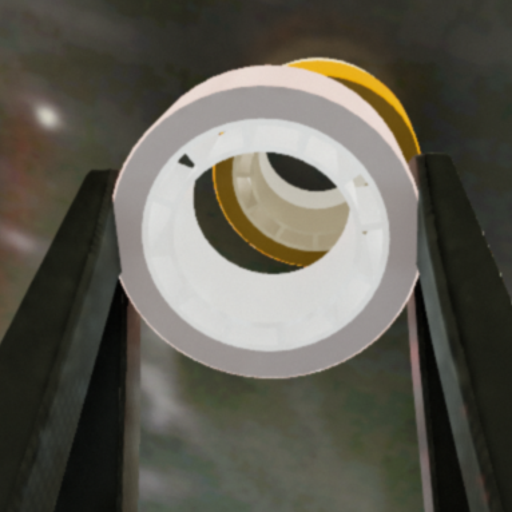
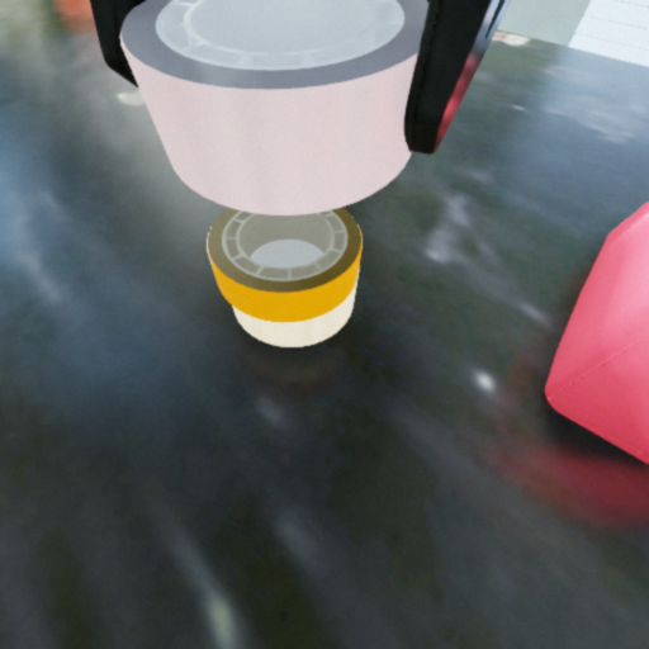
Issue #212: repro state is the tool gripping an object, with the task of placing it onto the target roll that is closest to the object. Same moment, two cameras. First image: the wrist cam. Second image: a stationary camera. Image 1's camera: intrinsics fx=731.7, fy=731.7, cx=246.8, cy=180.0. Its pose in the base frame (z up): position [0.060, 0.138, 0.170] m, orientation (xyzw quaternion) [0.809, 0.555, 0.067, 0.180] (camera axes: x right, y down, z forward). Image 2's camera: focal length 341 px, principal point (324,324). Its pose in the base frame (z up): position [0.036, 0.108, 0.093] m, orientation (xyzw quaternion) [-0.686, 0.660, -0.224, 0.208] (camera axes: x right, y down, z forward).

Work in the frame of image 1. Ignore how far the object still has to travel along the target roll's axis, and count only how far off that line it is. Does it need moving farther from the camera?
Yes.
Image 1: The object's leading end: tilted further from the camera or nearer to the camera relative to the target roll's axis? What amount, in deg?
Further, 5 degrees
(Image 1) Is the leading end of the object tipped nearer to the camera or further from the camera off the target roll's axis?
Further
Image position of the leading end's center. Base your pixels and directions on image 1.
(270,201)
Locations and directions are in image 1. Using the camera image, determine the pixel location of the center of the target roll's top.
(316,175)
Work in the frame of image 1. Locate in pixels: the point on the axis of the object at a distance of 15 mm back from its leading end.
(264,234)
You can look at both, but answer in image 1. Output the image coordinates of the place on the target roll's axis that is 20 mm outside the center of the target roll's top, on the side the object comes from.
(315,216)
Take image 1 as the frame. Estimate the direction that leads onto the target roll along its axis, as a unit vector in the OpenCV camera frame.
[0.09, -0.37, 0.93]
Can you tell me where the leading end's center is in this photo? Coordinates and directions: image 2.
(291,134)
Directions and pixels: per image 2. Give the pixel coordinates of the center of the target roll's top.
(285,235)
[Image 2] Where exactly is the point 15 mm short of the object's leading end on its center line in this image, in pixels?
(283,32)
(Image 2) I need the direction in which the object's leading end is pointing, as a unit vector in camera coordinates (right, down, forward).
[0.00, 0.52, 0.86]
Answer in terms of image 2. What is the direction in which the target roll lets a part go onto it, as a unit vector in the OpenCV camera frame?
[-0.03, 0.58, 0.81]
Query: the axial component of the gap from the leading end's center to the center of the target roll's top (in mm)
32 mm
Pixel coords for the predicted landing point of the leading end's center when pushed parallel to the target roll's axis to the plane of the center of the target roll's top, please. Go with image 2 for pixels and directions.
(297,260)
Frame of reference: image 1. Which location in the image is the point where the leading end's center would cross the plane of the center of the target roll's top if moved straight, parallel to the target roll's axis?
(280,139)
